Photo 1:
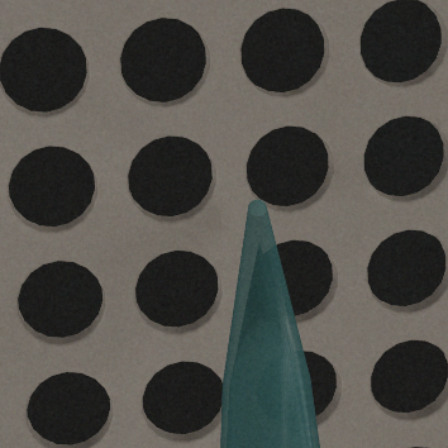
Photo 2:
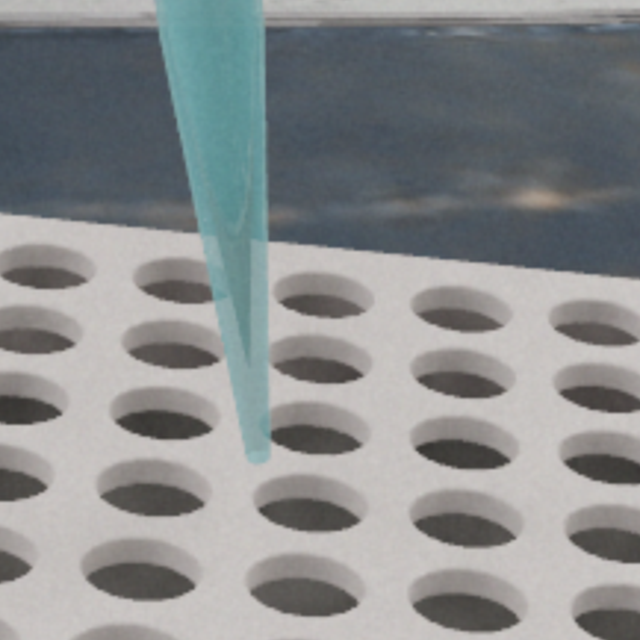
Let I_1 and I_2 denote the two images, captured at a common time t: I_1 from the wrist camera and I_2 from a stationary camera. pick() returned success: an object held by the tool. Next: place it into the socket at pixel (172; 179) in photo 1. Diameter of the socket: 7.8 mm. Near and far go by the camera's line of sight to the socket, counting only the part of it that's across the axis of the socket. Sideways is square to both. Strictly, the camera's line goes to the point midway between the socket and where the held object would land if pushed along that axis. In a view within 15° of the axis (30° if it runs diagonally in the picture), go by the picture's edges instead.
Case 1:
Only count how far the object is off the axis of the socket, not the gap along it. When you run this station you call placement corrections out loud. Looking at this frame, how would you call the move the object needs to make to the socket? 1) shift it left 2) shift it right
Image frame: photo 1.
1

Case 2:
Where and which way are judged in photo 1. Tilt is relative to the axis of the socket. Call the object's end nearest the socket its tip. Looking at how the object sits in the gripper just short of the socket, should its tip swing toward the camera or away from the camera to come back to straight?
Its tip should swing 3° away from the camera.

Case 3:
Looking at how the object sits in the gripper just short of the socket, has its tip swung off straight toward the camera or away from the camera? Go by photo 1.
Its tip has swung 3° toward the camera.

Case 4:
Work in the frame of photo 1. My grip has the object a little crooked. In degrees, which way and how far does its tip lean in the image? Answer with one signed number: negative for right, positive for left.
-12°

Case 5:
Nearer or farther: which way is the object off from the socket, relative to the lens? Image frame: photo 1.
Farther

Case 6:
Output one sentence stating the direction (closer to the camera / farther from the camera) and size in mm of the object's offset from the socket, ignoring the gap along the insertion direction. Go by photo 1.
The object is 5.0 mm farther from the camera.

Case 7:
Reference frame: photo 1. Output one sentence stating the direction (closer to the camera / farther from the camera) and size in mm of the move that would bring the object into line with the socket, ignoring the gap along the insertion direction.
Move it 5.0 mm closer to the camera.
